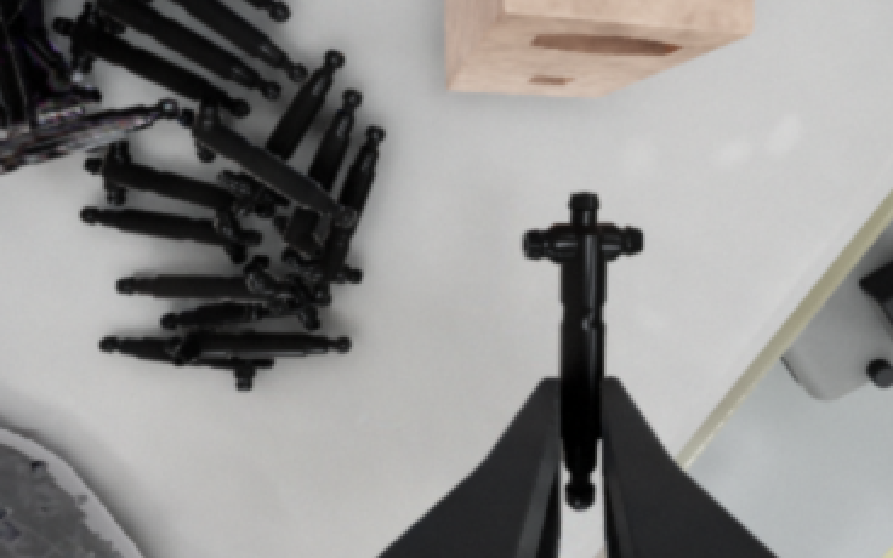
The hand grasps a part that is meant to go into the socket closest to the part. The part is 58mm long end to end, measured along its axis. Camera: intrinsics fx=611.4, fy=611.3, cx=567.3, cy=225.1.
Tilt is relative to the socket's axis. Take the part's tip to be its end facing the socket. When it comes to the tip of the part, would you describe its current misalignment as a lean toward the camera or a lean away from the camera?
Toward
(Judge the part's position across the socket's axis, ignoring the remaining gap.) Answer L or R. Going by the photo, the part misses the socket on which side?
L
